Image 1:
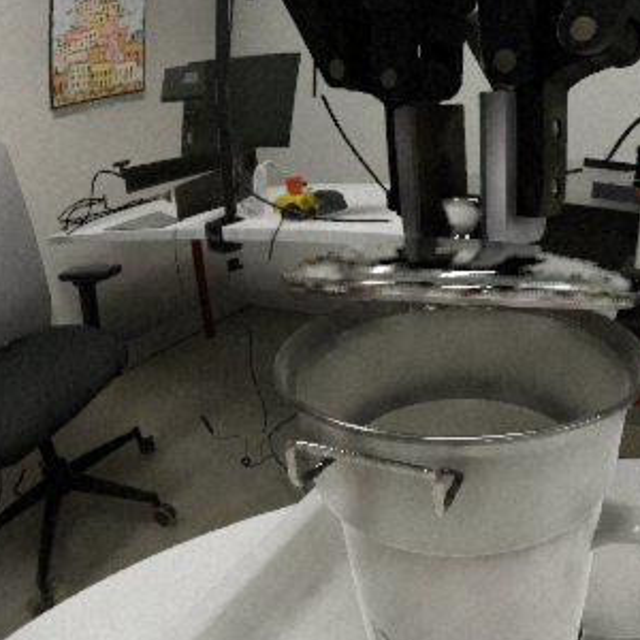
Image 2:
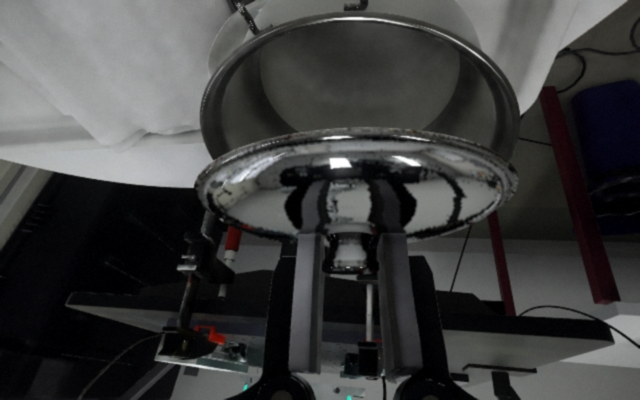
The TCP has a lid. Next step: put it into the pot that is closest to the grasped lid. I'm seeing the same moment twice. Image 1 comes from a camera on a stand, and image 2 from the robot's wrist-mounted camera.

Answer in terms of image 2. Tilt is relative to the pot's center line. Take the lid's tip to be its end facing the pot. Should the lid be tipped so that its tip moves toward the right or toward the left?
Its tip should move toward the right.
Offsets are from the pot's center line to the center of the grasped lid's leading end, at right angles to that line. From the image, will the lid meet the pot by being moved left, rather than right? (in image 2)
Yes
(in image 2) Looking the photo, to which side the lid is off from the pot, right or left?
Right
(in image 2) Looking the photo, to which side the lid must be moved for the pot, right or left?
Left
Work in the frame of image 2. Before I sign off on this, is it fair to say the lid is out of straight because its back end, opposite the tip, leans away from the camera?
Yes
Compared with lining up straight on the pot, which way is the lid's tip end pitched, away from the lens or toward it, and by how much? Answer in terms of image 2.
Toward the lens, 12.4°
